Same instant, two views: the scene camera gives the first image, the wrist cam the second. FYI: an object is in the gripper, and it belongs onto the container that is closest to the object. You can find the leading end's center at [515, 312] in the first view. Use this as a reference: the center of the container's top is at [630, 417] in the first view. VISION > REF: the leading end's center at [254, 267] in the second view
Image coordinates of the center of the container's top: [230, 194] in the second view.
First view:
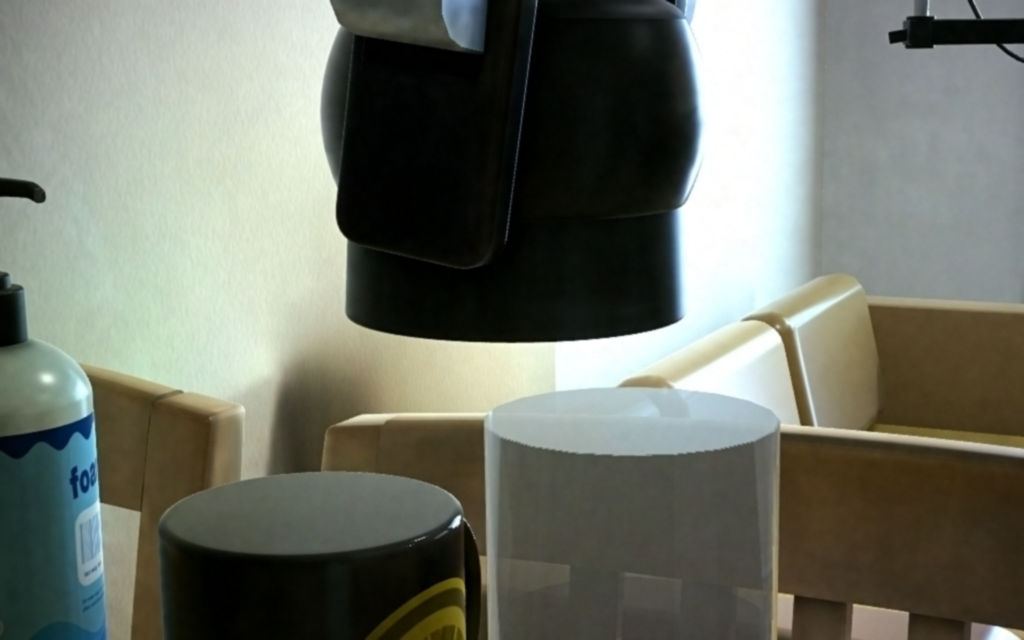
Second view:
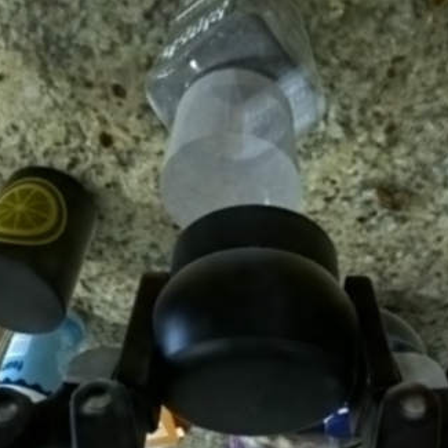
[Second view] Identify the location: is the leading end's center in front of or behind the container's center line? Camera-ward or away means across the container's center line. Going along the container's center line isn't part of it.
Behind
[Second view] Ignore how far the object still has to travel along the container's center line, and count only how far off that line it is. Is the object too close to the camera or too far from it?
Too far
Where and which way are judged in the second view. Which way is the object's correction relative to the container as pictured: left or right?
Left
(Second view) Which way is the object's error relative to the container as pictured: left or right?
Right
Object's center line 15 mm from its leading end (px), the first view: [515, 205]
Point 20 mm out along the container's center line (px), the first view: [630, 278]
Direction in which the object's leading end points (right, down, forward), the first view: [0.00, 0.99, 0.17]
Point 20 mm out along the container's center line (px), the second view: [227, 242]
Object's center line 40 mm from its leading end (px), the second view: [252, 391]
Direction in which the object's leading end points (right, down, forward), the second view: [0.04, -0.57, 0.82]
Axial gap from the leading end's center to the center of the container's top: 15.5 mm
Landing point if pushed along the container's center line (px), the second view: [254, 230]
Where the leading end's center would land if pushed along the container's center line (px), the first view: [517, 419]
